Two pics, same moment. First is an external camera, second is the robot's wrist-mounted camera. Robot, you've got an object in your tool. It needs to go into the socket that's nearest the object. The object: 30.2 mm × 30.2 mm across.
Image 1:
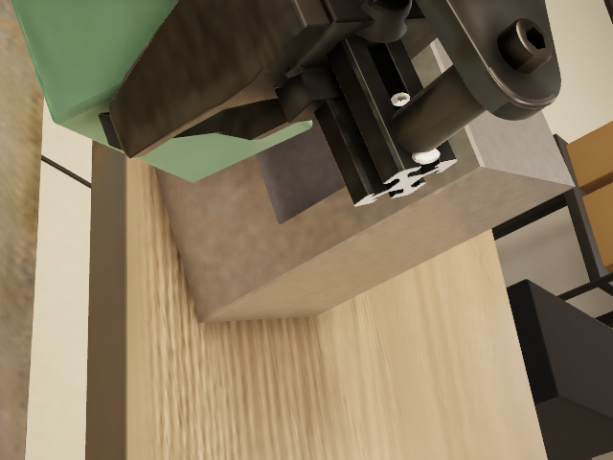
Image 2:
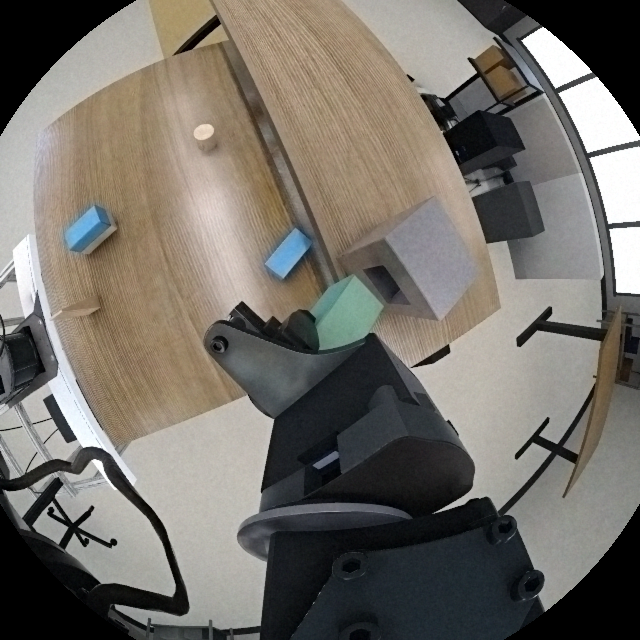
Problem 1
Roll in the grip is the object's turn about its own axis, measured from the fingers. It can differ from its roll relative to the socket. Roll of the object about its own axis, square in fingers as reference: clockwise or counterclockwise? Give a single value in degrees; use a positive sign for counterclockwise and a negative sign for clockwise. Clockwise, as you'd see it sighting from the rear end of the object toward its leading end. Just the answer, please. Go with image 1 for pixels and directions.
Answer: -1

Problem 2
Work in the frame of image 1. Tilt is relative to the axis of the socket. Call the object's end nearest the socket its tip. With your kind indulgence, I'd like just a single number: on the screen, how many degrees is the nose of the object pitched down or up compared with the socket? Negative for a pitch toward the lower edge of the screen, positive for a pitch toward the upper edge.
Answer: -9°

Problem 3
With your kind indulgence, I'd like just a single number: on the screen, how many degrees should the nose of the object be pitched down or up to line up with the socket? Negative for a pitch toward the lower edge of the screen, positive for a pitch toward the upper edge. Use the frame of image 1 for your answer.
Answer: +9°

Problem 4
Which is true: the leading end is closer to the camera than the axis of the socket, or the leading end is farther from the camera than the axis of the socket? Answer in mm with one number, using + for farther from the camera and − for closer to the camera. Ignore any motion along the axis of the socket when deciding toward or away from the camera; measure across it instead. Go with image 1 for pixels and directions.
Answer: +7.8

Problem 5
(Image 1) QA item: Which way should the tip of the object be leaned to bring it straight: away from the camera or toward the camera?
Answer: The tip should be leaned 22° toward the camera.

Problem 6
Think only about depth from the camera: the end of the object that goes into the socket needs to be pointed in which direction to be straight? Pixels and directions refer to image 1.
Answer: Toward the camera

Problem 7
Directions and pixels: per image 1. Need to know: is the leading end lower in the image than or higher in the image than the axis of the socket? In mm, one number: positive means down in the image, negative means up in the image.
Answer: -4.3

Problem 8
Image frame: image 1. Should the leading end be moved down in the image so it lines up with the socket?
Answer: yes
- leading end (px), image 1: (229,95)
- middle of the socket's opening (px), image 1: (307,132)
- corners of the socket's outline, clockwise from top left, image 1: (238,106), (338,35), (386,162), (278,225)
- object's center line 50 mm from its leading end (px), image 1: (133,21)
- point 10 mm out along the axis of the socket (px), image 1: (281,126)
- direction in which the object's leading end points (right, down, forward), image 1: [0.24, 0.11, 0.97]
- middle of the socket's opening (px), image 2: (385,286)
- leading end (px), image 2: (355,295)
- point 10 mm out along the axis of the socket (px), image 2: (375,295)
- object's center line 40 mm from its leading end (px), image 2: (325,341)
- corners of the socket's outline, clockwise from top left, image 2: (362,269), (383,264), (411,305), (387,303)
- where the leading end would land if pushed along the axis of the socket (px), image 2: (376,277)
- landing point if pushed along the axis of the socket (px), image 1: (286,108)

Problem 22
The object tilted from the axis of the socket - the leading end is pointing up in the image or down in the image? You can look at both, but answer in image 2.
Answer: up

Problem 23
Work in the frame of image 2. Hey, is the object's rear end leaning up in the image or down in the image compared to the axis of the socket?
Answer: down

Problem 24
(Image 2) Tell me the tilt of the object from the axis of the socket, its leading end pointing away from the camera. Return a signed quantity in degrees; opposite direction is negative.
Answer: +20

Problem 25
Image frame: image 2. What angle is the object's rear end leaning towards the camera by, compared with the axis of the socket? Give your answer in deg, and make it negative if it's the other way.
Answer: +20
